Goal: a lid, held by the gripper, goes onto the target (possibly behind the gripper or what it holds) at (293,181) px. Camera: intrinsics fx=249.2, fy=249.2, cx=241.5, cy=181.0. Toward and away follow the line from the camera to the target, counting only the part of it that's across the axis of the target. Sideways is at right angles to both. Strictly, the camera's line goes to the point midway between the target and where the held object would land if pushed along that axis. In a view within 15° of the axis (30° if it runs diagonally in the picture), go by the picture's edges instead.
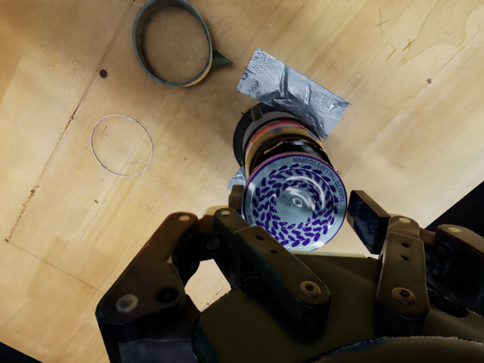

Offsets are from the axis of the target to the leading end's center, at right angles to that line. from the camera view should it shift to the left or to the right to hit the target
to the right
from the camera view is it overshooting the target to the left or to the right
to the left
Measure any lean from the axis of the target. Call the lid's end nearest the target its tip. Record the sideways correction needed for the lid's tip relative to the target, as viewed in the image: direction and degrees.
Right, 4°
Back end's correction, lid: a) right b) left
b
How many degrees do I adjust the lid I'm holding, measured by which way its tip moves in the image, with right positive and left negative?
4°
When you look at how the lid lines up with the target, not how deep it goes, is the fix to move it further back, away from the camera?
No
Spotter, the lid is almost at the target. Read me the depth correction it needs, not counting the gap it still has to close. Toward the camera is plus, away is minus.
+3.7 mm
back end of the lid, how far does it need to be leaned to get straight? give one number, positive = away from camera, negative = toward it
+8°
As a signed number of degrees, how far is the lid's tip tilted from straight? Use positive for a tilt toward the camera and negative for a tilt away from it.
-8°
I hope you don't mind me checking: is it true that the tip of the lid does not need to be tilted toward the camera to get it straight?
No
